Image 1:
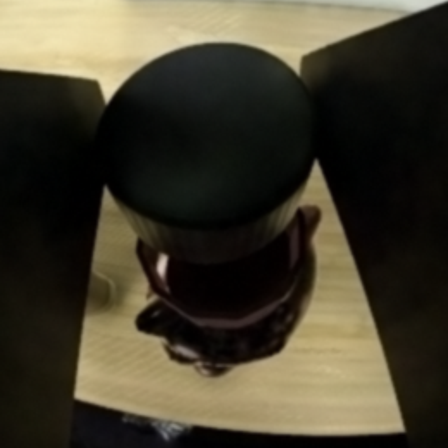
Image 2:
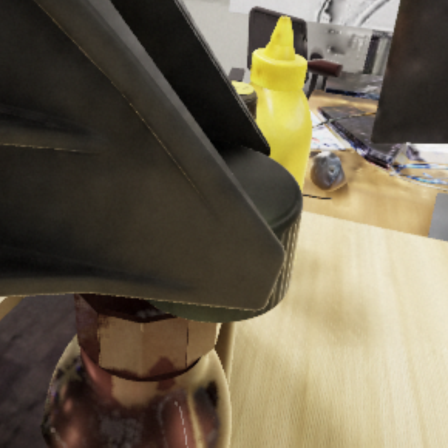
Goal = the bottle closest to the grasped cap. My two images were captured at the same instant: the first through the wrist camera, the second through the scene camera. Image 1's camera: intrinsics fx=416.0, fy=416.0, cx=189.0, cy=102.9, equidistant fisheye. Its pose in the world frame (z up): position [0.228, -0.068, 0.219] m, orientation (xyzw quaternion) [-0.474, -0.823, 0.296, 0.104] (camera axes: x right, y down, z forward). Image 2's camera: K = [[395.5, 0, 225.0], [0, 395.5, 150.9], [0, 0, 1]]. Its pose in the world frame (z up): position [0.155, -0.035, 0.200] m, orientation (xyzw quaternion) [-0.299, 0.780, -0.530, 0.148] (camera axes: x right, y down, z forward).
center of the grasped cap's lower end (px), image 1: [210, 171]
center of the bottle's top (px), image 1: [220, 235]
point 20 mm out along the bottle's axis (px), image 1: [214, 195]
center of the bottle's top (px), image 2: [153, 262]
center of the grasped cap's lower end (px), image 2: [210, 254]
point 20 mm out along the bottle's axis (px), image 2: [154, 183]
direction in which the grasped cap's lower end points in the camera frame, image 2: [-0.07, 0.91, 0.40]
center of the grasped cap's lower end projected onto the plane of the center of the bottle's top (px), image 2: [209, 266]
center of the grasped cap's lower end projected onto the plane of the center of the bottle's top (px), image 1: [211, 178]
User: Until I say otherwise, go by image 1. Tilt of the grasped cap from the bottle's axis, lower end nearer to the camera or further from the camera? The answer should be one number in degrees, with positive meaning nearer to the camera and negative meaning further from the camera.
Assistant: -1.0
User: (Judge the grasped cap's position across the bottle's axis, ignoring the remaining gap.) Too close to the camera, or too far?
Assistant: Too far.
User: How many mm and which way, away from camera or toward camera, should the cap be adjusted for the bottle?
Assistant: 12.7 mm toward the camera.
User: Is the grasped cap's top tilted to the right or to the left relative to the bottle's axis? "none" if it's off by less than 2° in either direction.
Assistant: none
